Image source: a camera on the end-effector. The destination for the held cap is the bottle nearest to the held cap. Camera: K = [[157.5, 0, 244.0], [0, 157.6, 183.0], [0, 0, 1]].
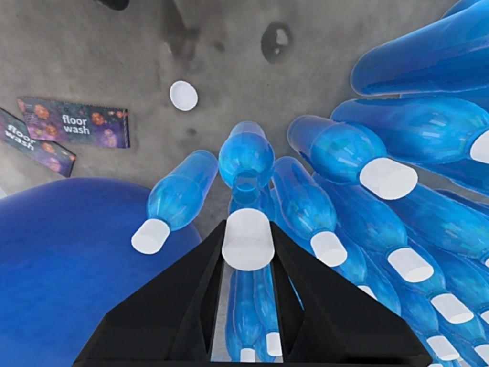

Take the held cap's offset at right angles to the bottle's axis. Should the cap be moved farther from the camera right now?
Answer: No

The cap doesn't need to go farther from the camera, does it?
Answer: No, it doesn't.

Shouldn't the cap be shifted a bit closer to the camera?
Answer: Yes

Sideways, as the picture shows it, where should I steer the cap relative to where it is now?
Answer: Further left
